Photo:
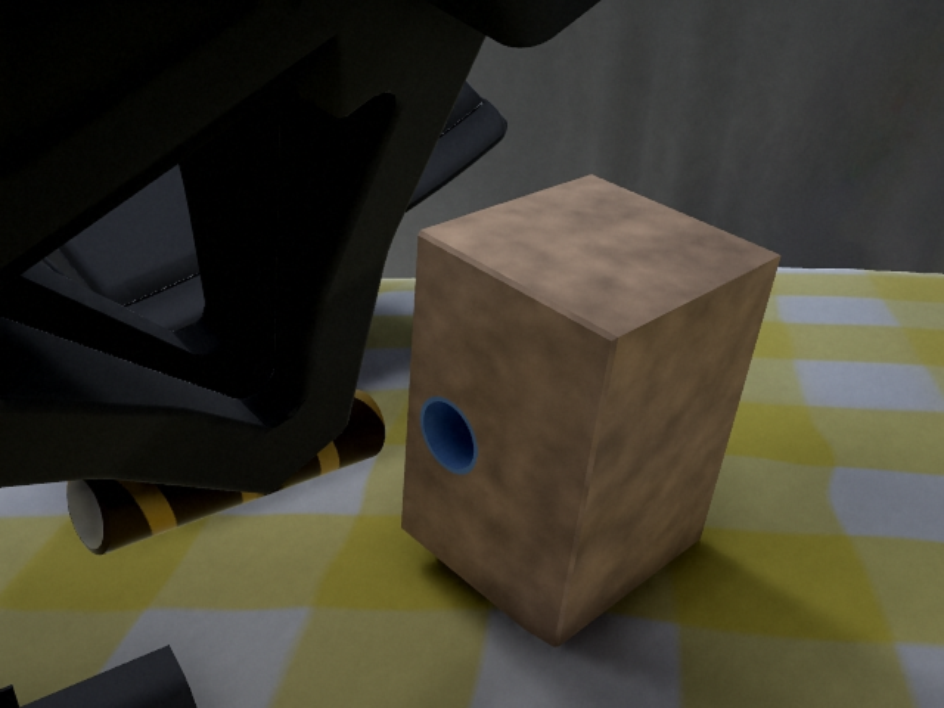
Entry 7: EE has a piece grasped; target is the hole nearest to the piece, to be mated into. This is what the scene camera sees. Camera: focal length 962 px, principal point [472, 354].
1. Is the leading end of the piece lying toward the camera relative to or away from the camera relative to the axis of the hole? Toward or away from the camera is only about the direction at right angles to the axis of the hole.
Toward

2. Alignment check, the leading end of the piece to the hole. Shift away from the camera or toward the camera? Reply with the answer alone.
Away

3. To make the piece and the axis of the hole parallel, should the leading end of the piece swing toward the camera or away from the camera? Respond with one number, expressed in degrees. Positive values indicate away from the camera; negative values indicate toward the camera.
-8

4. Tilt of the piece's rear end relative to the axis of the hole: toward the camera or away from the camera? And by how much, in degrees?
8° toward
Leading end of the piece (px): [369, 421]
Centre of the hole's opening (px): [448, 435]
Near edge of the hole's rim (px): [467, 426]
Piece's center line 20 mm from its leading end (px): [258, 457]
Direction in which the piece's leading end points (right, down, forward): [0.67, -0.19, 0.72]
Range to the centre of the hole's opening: 15.6 cm
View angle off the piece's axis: 51°
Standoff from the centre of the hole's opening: 14 mm
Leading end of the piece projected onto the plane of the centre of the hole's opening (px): [439, 388]
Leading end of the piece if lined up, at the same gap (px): [379, 471]
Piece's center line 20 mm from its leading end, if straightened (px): [254, 475]
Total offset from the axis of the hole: 8 mm
